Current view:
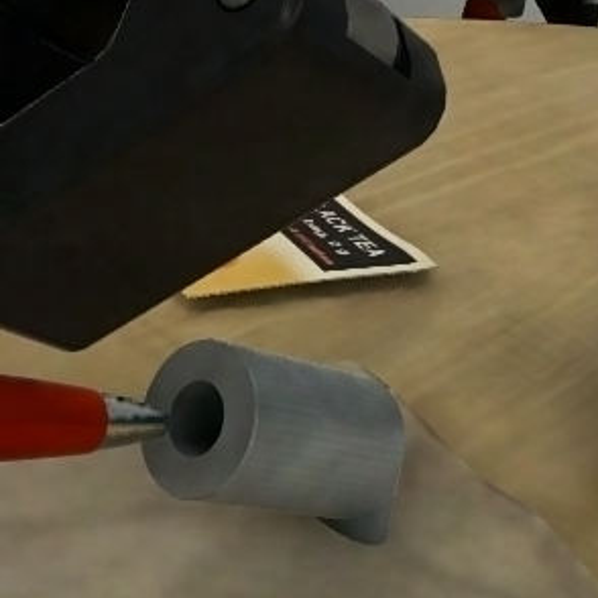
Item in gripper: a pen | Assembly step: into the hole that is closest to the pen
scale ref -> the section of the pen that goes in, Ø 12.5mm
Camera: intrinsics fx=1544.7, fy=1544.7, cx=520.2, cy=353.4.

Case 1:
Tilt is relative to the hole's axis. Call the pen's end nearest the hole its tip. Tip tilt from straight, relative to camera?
1.6° toward the camera.
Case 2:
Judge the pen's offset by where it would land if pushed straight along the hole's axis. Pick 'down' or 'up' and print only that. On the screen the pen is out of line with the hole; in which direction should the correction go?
up
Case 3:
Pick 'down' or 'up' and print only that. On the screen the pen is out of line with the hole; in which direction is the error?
down
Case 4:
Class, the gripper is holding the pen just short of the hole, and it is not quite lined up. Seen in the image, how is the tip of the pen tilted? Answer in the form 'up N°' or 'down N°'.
up 6.3°
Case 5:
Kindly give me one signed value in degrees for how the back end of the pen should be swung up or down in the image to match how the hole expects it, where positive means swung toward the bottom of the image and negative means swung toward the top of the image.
-6.3°
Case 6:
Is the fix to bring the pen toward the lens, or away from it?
Away from the lens, 6 mm.
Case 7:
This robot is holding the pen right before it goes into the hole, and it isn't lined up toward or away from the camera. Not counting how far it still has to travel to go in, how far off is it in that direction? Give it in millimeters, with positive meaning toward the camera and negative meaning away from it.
+6 mm
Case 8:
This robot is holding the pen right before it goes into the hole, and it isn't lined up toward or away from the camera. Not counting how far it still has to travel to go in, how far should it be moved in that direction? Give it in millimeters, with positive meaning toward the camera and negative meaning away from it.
-6 mm
